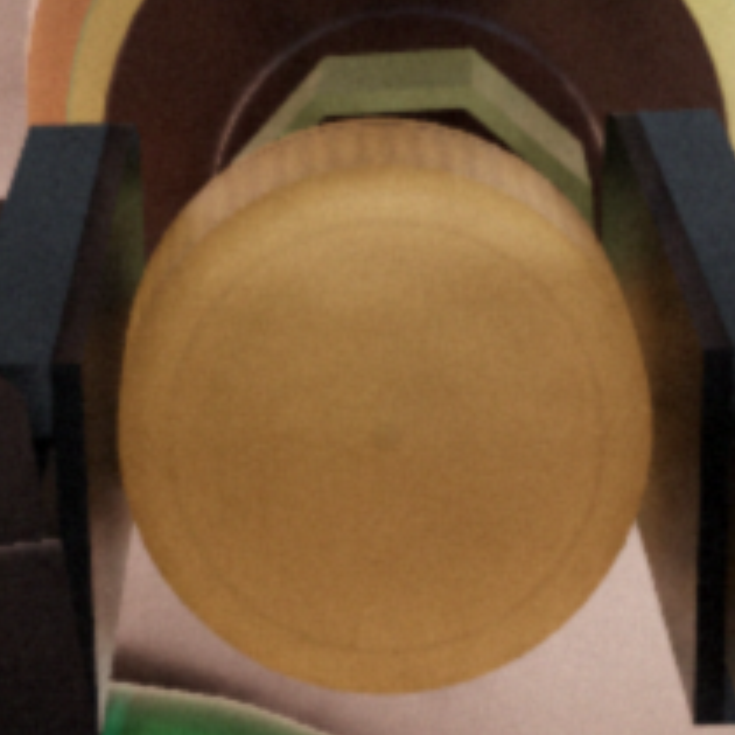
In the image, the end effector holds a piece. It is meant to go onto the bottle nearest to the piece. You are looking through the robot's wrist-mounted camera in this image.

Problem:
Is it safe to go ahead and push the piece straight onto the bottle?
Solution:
No. Tilt the piece's tail end 3 degrees left and 5 degrees away from the camera, pivoting on its leading end. Move the piece 1.3 mm right and 4.5 mm toward the camera. Then guide it straight on.
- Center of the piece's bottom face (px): (378, 366)
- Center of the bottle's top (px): (407, 276)
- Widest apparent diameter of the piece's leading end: 506 px
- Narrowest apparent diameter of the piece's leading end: 498 px
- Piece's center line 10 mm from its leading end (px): (384, 407)
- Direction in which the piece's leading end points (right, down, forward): [-0.02, -0.04, 1.00]
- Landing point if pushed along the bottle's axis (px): (381, 341)
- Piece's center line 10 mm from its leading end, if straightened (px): (373, 420)
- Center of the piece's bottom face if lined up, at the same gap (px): (405, 299)
